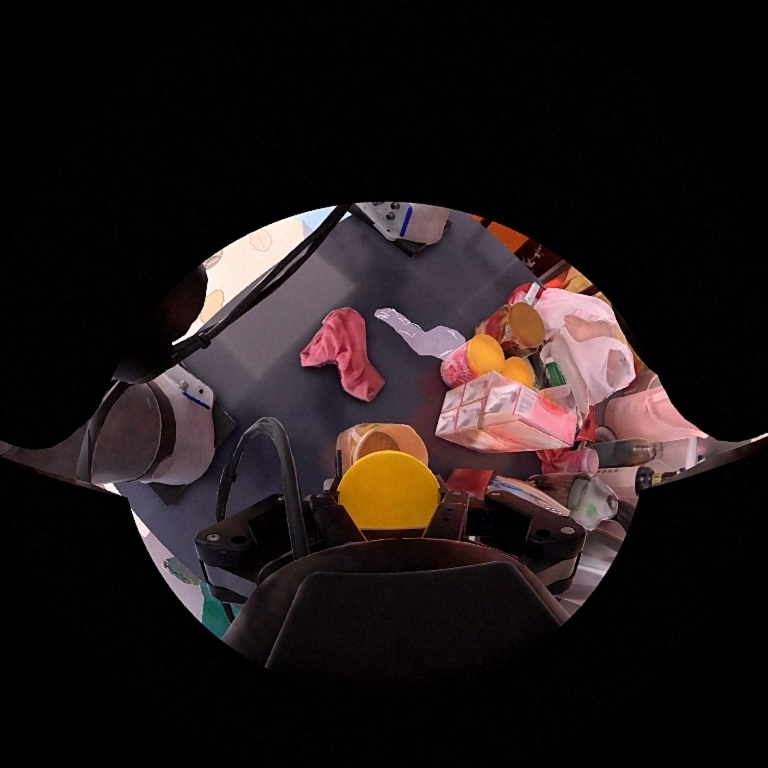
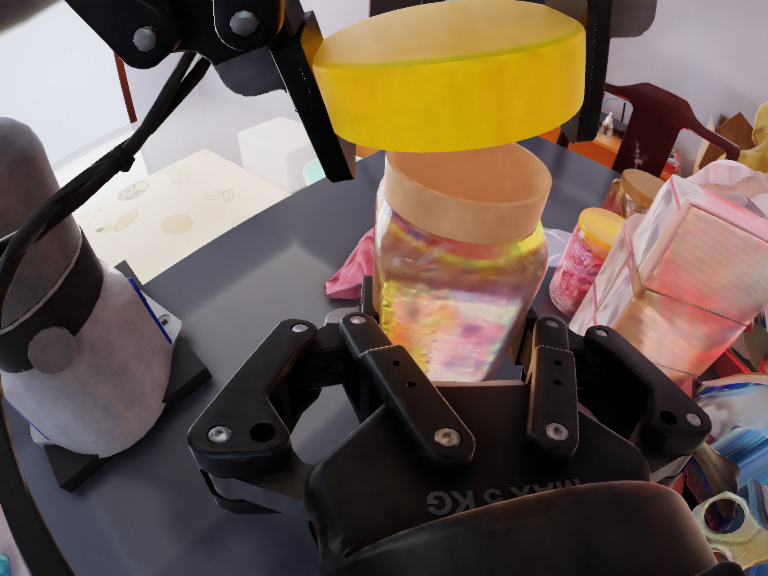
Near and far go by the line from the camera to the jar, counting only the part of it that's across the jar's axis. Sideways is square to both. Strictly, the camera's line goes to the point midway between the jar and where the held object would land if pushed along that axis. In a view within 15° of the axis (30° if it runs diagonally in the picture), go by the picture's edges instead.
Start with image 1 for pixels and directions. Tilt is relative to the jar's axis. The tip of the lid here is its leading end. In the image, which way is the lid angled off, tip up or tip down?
Tip up
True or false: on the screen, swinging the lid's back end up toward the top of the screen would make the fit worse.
False
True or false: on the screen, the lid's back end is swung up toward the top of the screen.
False
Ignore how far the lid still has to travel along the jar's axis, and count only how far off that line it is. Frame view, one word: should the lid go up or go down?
up
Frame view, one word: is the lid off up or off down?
down
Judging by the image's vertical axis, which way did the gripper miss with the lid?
Down
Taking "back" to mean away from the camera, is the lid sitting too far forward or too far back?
too far forward
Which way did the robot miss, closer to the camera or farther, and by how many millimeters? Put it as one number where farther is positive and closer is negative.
-6 mm
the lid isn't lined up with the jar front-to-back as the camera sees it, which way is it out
forward, toward the camera
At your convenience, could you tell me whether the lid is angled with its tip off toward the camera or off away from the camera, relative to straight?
Away
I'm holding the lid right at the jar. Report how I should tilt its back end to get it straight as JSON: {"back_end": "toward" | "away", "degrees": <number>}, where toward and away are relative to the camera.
{"back_end": "away", "degrees": 13}
